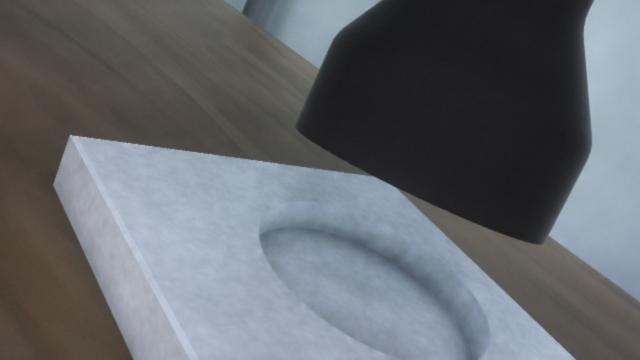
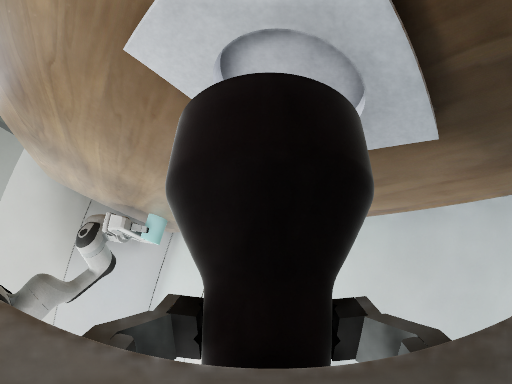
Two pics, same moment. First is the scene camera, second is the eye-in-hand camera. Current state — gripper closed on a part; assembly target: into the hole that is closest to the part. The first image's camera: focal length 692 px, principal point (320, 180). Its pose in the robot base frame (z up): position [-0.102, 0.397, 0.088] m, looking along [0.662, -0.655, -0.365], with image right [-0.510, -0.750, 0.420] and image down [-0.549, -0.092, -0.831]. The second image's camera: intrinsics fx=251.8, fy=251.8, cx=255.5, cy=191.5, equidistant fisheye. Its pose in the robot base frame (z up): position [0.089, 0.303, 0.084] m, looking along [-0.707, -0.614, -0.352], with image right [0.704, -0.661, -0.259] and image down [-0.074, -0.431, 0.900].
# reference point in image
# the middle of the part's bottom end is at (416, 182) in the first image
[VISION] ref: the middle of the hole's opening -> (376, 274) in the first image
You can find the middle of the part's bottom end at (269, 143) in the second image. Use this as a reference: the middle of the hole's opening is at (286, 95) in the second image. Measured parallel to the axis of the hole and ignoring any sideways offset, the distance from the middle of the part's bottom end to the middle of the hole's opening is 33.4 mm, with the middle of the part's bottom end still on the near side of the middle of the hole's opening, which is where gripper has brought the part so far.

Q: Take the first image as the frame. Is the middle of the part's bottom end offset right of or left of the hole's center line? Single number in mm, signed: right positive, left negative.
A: -3.3

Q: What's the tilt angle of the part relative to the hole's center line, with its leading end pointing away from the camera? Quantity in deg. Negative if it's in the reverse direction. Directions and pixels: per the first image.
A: -13

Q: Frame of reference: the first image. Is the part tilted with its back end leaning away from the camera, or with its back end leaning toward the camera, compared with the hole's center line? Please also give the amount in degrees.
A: 13° away

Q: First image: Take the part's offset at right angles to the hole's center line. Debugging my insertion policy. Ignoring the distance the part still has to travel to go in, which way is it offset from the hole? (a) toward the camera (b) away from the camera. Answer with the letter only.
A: a

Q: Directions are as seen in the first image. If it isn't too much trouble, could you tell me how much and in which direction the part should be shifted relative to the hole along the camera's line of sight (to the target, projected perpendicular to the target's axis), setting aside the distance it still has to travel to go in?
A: 1.6 mm away from the camera
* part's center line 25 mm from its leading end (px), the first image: (454, 104)
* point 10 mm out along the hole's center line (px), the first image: (391, 248)
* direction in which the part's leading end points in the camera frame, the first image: [-0.41, 0.90, 0.14]
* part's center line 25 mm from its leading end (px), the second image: (269, 196)
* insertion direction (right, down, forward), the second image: [0.26, -0.90, 0.35]
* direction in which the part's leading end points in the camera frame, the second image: [0.03, -0.92, 0.39]
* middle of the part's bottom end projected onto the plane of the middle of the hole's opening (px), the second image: (285, 90)
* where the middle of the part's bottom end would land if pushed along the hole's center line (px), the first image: (366, 270)
